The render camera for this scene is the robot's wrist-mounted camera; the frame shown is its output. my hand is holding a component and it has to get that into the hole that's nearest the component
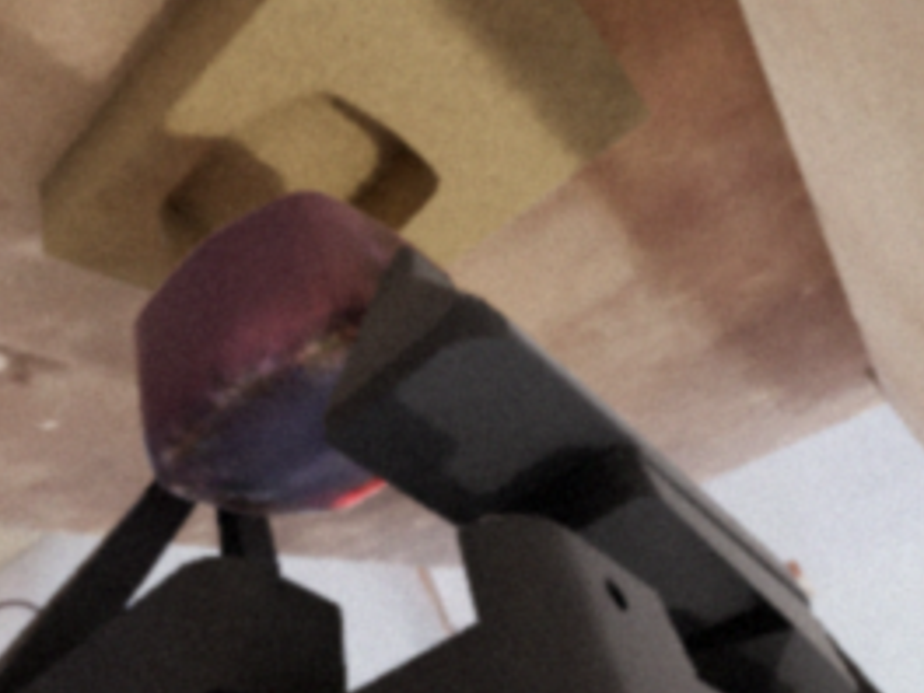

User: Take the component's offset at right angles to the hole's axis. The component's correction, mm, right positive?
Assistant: 9.4 mm
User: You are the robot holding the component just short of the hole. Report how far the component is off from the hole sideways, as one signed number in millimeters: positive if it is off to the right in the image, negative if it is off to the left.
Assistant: -9.4 mm
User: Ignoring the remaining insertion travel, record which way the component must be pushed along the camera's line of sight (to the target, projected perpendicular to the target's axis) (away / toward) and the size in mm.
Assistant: Away, 3.5 mm
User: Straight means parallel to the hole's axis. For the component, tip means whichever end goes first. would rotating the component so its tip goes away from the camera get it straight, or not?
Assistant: no
